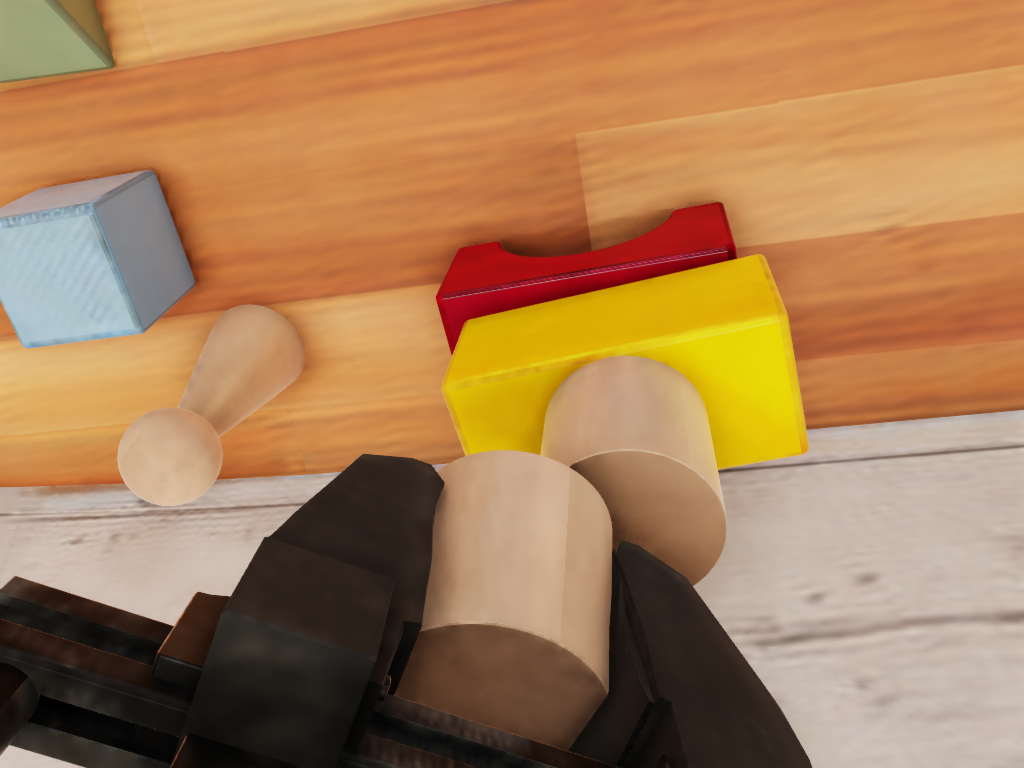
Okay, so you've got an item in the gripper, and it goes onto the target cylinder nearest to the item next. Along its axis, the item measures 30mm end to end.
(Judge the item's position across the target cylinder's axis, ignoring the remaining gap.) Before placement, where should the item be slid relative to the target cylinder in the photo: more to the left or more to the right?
It should be slid more to the right.

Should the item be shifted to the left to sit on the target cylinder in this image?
No

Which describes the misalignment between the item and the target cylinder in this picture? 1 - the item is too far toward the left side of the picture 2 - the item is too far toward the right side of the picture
1

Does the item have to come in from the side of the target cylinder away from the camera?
No

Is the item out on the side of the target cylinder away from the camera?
No

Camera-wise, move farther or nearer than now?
Farther

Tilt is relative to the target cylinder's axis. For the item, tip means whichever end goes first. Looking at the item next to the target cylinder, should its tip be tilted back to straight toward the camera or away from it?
Its tip should be tilted back away from the camera.

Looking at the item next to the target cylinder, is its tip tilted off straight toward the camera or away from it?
Its tip is tilted off toward the camera.
